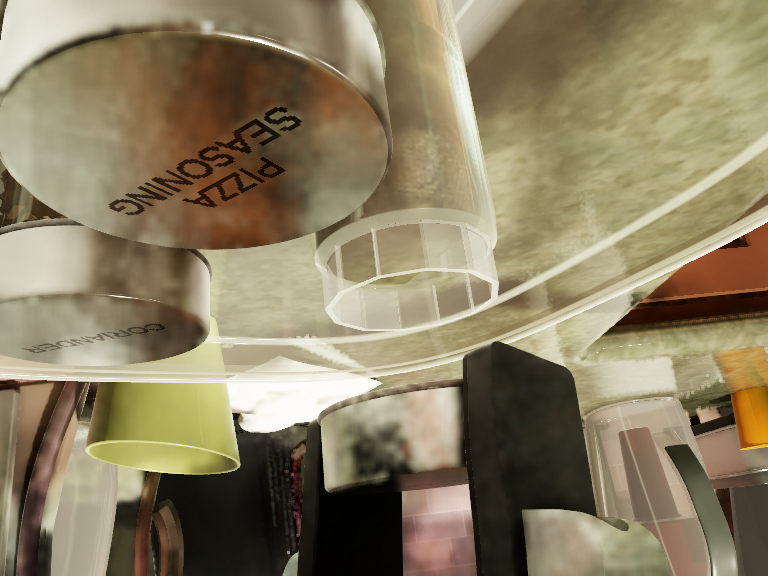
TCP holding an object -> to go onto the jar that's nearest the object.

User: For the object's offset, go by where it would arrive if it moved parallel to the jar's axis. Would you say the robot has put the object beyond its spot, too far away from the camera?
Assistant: No
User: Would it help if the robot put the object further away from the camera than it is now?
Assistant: Yes
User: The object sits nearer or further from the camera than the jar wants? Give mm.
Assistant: Nearer, 2.1 mm.
